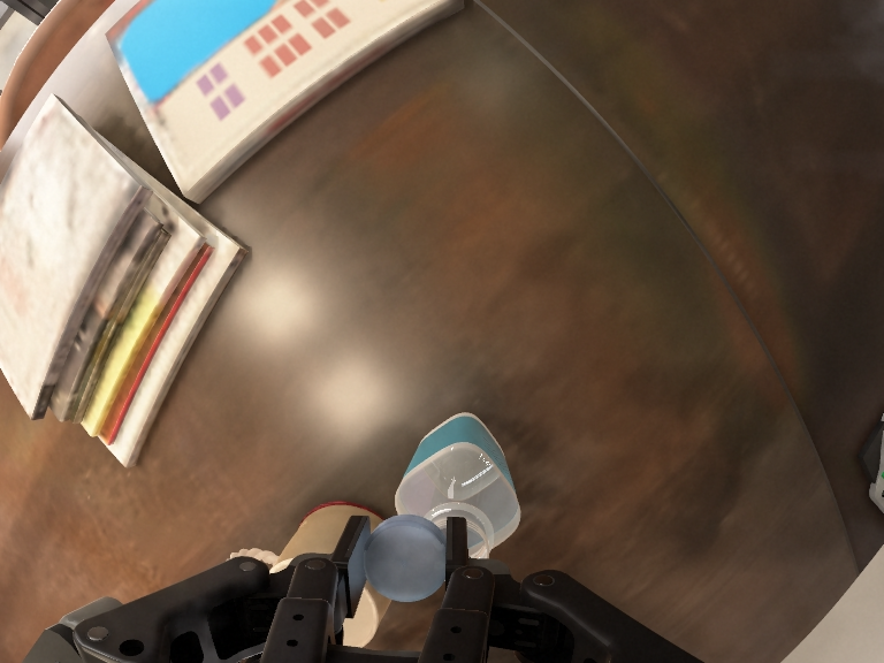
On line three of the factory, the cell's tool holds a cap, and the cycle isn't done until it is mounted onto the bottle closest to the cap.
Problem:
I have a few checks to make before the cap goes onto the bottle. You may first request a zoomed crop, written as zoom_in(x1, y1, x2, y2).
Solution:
zoom_in(260, 413, 510, 663)
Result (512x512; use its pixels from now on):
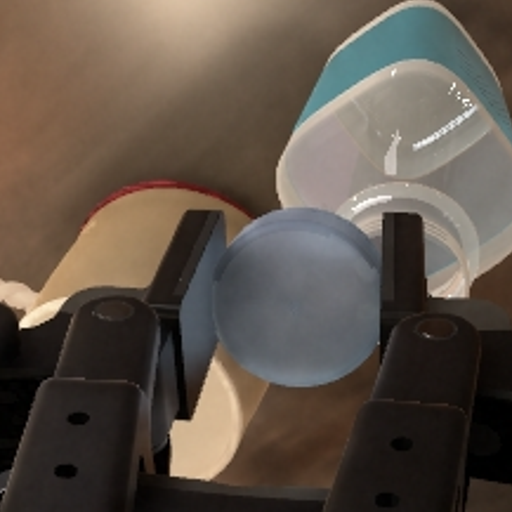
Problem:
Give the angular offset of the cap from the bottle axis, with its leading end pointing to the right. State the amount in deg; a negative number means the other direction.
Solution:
-1
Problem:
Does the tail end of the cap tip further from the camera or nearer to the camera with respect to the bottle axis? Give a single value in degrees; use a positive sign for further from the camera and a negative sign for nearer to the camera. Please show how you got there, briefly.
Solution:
Leading end at (303, 286)
10 mm back along its center line: (299, 299)
If it were straight, that would be at (296, 312)
The difference has a component of 12.5 px nearer to the camera
At about 4.8 px/mm, that's 12.5 / 4.8 = 2.6 mm
Its tail end leans asin(2.6 / 10) = 15° that way, so its leading end points further from the camera
Final answer: -15
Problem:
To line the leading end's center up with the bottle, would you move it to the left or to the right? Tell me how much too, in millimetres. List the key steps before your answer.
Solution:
Leading end at (303, 286), bottle at (398, 290)
Gap along the axis ≈ 5.1 mm
Pushed straight on, it lands at (307, 274)
Its miss has a component of 92.3 px to the left
Scale that way ≈ 5.33 px/mm
Offset = 92.3 / 5.33 = 17.3 mm
Final answer: 17.3 mm right
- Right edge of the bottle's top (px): (468, 300)
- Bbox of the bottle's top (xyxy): [326, 227, 469, 349]
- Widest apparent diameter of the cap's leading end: 169 px
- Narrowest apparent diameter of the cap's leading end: 156 px
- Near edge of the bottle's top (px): (410, 228)
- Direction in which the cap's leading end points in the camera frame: [0.00, 0.27, 0.96]
